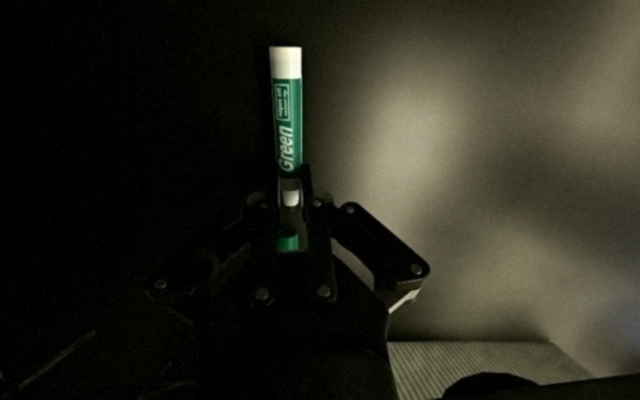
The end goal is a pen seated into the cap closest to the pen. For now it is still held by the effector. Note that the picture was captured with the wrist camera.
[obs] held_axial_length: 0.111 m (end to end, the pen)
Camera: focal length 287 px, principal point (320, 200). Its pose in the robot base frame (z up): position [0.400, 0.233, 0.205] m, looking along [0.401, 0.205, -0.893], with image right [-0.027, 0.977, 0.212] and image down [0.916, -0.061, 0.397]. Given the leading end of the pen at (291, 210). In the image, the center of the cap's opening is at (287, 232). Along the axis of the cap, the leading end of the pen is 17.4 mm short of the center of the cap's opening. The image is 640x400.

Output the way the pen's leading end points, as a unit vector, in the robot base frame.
[1.00, 0.03, -0.08]
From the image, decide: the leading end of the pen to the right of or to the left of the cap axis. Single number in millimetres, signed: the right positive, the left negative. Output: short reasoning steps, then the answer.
Leading end at (291, 210), cap at (287, 232)
Gap along the axis ≈ 17.4 mm
Pushed straight in, it lands at (291, 230)
Its miss has a component of 4.5 px to the right
Scale that way ≈ 1.28 px/mm
Offset = 4.5 / 1.28 = 3.5 mm
So: 3.5
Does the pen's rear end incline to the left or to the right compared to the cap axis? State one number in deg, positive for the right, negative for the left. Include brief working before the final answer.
Leading end at (291, 210)
50 mm back along its center line: (288, 147)
If it were straight, that would be at (290, 146)
The difference has a component of 1.5 px to the left
At about 1.45 px/mm, that's 1.5 / 1.45 = 1.0 mm
Its rear end leans asin(1.0 / 50) = 1° that way, so its leading end points to the right
So: -1
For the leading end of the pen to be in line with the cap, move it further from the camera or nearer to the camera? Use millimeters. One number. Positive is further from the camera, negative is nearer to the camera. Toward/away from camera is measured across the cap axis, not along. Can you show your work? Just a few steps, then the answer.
Leading end at (291, 210), cap at (287, 232)
Gap along the axis ≈ 17.4 mm
Pushed straight in, it lands at (291, 230)
Its miss has a component of 2.0 px further from the camera
Scale that way ≈ 0.64 px/mm
Offset = 2.0 / 0.64 = 3.1 mm
So: -3.1
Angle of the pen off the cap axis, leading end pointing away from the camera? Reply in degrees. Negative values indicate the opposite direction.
5
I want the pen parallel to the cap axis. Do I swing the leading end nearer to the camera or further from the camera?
Nearer
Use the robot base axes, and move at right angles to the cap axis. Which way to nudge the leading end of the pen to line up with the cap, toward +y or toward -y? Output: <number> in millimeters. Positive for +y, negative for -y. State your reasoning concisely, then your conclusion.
Move to the right ≈ -3.5 mm, along [0.00, 0.99, 0.11]
Move further from the camera ≈ -3.1 mm, along [0.00, 0.11, -0.99]
y: -3.5 × 0.99 + -3.1 × 0.11 = -3.8 mm
So: -3.8
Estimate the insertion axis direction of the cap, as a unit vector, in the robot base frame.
[1.00, 0.00, 0.00]
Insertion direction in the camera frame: [-0.03, 0.92, 0.40]
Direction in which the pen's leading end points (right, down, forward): [-0.02, 0.88, 0.47]
